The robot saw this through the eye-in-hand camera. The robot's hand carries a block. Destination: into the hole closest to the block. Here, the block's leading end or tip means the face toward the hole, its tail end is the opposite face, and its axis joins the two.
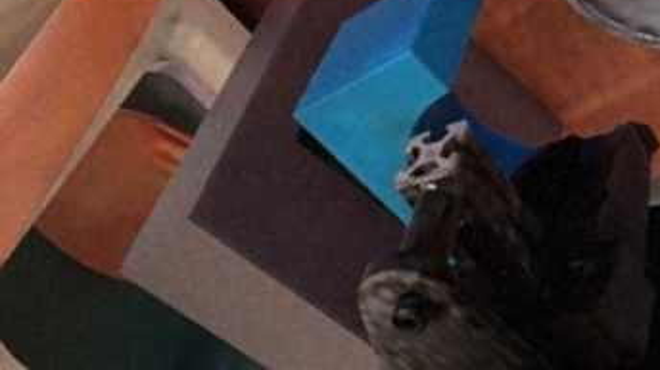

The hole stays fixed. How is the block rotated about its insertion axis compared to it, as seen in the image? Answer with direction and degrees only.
clockwise 2 degrees
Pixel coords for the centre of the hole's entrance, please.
(411, 174)
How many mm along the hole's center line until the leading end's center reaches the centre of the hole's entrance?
27.3 mm
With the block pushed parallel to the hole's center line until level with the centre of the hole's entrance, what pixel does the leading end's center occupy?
(333, 226)
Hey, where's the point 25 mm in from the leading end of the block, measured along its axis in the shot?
(519, 125)
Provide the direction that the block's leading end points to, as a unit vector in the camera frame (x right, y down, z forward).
[-0.77, 0.37, 0.52]
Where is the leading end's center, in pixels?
(420, 169)
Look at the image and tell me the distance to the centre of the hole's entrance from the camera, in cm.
22.5 cm
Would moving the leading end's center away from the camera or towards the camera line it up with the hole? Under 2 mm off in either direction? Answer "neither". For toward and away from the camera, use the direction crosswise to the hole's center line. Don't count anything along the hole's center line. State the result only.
Away
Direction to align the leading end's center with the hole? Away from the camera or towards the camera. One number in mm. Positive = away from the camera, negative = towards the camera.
33.3
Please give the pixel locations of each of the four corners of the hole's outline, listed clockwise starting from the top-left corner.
(331, 56), (505, 202), (491, 292), (295, 140)
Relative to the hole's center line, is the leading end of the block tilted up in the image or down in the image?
Up
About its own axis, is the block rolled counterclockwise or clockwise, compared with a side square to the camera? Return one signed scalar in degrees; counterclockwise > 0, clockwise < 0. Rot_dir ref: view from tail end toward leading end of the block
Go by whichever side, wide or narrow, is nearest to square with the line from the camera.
32
